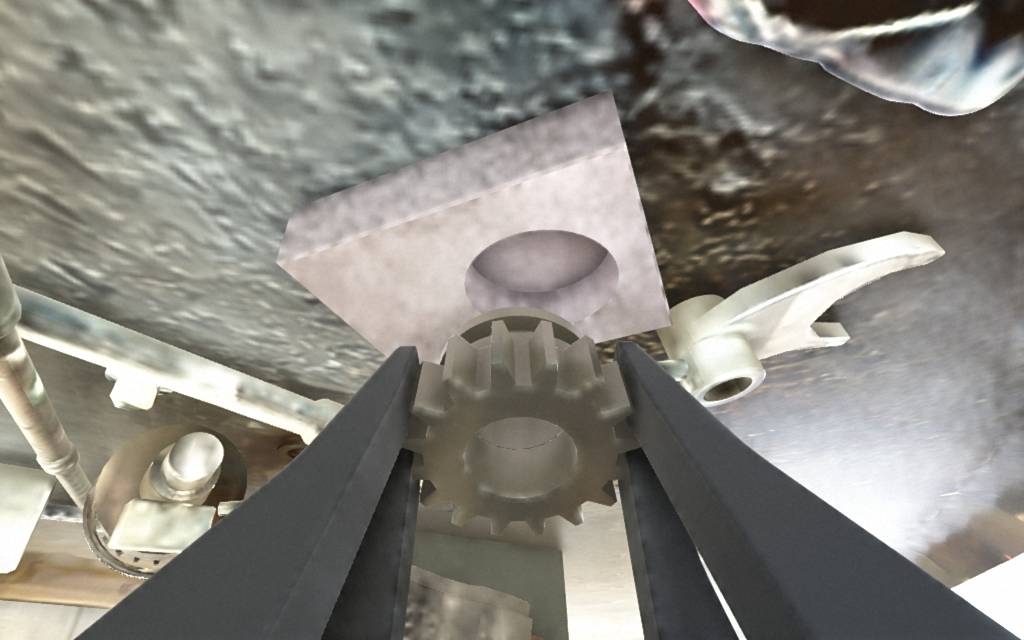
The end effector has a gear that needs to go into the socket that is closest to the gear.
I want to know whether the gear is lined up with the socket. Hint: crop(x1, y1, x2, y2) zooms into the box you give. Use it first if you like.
crop(370, 120, 810, 560)
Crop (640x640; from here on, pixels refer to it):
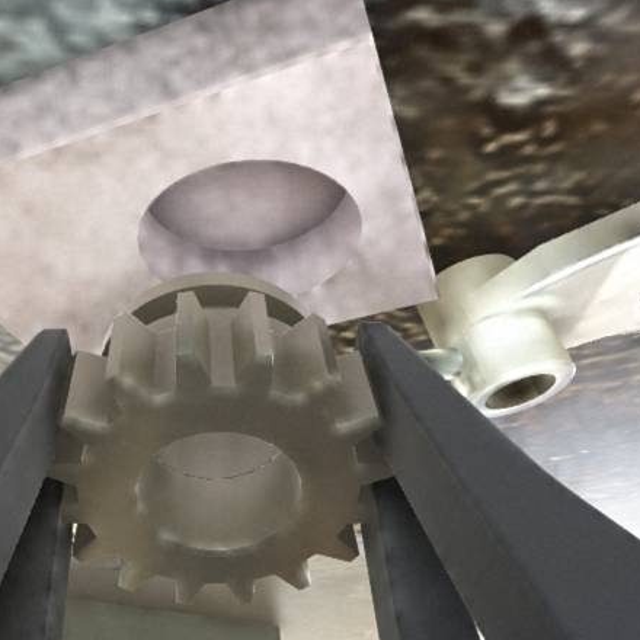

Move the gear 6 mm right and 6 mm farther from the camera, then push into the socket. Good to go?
Not yet. That move goes the wrong way. Swing the gear's rear end 22° farther from the camera, pivoting on its leading end. Shift the gear 6 mm right and 6 mm closer to the camera. Then slide it straight in.

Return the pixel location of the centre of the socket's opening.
(249, 240)

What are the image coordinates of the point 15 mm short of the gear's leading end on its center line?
(217, 448)

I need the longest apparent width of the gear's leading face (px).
226

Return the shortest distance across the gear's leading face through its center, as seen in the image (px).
179

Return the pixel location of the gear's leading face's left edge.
(101, 375)

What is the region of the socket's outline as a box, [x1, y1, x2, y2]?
[137, 159, 362, 303]

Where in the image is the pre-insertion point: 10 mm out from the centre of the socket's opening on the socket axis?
(254, 299)

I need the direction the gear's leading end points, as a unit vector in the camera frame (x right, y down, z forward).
[-0.02, -0.54, 0.84]

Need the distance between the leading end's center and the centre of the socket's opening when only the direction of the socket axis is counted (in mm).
16

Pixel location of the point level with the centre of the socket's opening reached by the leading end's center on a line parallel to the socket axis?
(209, 270)
